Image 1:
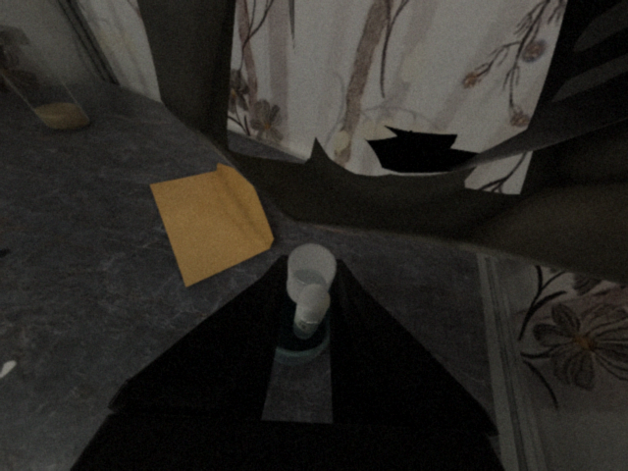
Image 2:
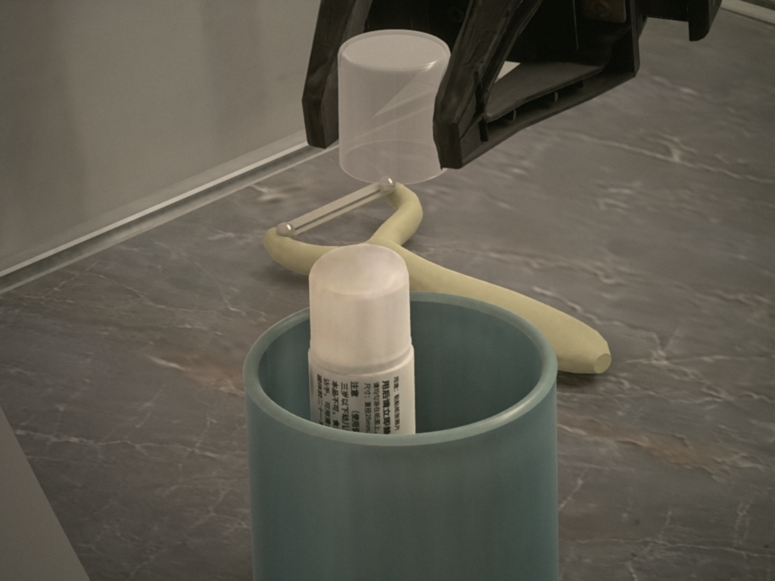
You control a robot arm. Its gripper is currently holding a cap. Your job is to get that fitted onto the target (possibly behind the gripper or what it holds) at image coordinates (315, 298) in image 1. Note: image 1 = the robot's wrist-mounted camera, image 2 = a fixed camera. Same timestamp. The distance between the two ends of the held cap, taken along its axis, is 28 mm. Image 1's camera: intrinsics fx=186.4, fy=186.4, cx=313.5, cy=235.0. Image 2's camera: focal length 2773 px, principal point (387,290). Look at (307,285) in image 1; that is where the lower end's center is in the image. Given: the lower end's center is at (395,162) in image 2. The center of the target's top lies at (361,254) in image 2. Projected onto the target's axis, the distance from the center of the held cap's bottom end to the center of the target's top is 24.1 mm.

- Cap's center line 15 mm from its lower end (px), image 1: (310,274)
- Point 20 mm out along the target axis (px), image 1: (319,286)
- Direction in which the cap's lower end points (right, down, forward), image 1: [-0.12, 0.62, 0.77]
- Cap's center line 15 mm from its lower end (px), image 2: (394,101)
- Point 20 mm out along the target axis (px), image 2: (358,176)
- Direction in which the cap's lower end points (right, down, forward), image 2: [0.01, 0.89, 0.45]
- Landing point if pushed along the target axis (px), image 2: (397,256)
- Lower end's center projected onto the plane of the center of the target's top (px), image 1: (303,299)
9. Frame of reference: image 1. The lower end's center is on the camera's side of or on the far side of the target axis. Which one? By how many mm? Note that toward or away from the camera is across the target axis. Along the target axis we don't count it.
4 mm to the camera's side
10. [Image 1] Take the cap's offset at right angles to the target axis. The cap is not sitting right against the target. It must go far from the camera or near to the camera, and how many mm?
Far from the camera, by 4 mm.
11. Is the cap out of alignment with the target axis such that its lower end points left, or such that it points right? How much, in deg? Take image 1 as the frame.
1° right
